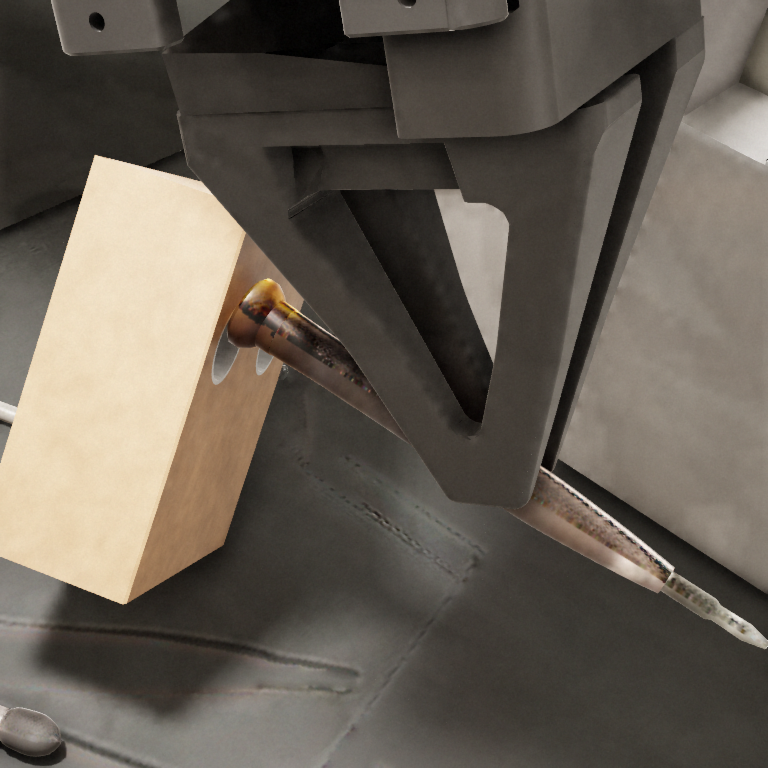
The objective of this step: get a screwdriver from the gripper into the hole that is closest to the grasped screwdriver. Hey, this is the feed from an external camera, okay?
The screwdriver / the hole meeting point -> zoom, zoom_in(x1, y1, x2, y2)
zoom_in(180, 130, 480, 430)
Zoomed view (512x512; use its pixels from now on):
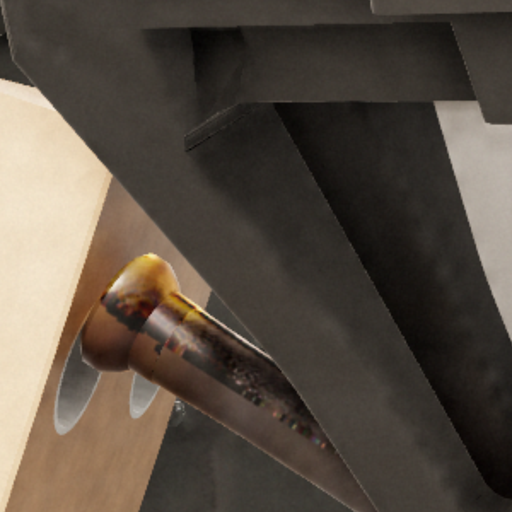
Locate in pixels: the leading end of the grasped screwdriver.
(109, 301)
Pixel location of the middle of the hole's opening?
(85, 363)
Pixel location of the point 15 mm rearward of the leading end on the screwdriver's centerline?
(225, 377)
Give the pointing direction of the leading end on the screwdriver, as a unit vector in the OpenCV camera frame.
[-0.82, -0.53, 0.19]
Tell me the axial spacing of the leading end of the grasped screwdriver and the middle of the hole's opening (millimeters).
2
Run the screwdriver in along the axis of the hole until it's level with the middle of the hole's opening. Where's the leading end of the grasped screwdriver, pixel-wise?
(96, 297)
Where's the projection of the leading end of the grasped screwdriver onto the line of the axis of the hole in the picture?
(98, 368)
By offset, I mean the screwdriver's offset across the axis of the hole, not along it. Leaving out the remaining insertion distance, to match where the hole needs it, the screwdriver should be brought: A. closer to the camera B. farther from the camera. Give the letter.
B
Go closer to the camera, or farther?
Farther.
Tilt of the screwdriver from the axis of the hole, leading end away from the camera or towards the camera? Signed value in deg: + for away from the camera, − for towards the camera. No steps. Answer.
3
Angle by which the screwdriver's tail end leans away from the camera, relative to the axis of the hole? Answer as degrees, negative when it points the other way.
-3
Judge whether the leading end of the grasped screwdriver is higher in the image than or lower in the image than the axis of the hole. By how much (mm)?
7 mm higher
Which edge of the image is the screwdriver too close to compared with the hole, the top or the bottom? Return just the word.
top
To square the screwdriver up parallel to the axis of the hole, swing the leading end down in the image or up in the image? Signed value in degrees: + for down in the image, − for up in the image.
13
